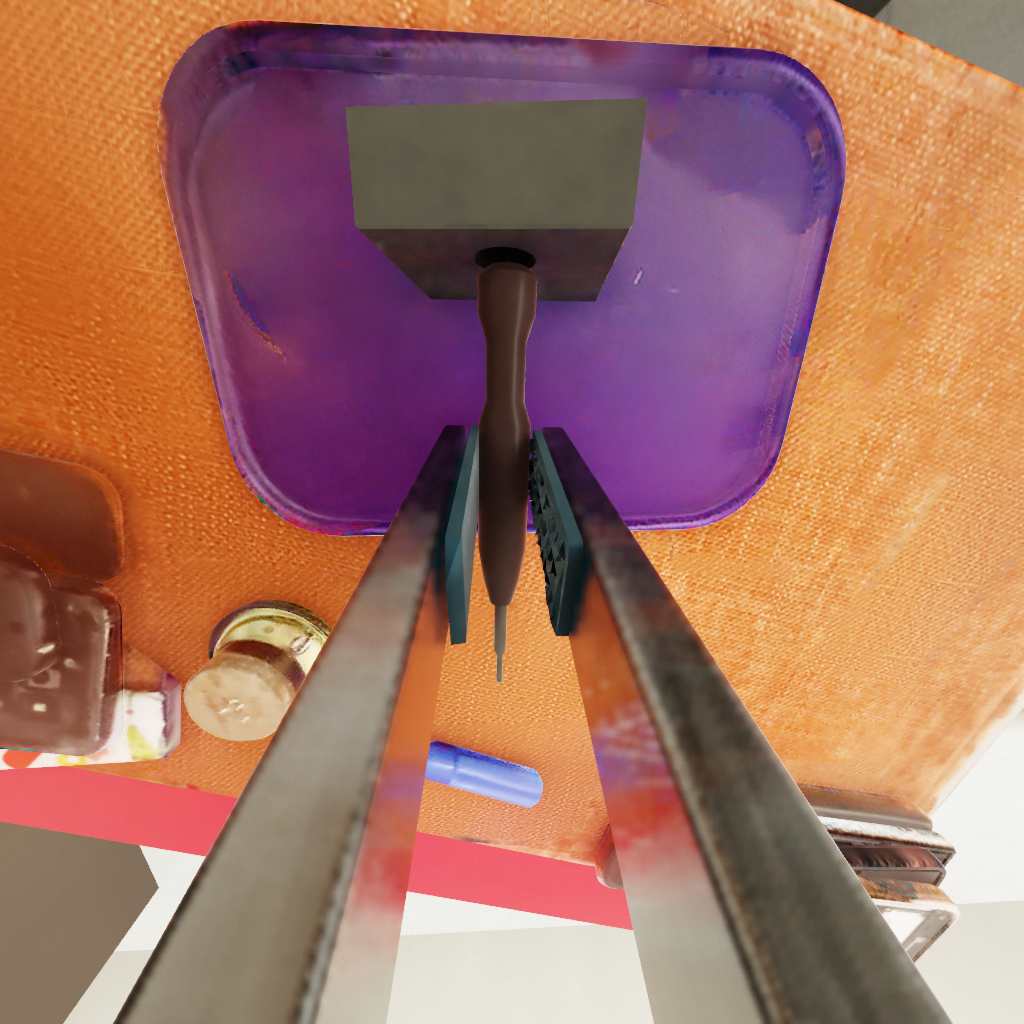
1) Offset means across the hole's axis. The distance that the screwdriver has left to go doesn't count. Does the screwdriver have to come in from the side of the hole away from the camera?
No
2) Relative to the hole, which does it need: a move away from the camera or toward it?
away
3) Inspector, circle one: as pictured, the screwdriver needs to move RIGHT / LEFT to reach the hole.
Left
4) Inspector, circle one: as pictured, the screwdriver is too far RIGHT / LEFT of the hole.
Right
